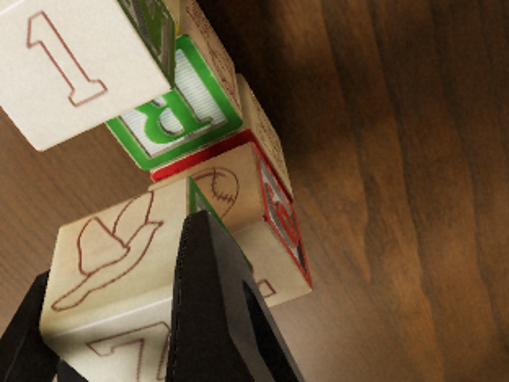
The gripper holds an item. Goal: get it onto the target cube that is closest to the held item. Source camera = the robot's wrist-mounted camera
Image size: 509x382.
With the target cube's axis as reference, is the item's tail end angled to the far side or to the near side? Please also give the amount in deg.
0°
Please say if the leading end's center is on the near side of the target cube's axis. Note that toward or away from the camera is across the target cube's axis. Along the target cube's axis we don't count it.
No
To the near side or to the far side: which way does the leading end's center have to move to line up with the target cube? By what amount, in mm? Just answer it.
14 mm to the near side
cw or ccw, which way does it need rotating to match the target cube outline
ccw
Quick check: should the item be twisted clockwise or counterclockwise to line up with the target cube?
counterclockwise
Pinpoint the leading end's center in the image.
[158, 243]
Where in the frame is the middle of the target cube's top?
[163, 108]
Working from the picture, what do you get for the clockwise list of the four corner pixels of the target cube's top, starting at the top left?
[76, 89], [187, 30], [248, 127], [143, 175]
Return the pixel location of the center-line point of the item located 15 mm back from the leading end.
[156, 298]
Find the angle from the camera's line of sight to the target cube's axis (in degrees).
33
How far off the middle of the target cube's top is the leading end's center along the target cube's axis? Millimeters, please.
31 mm
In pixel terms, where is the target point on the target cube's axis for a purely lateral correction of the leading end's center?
[161, 195]
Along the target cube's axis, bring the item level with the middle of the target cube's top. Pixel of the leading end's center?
[160, 154]
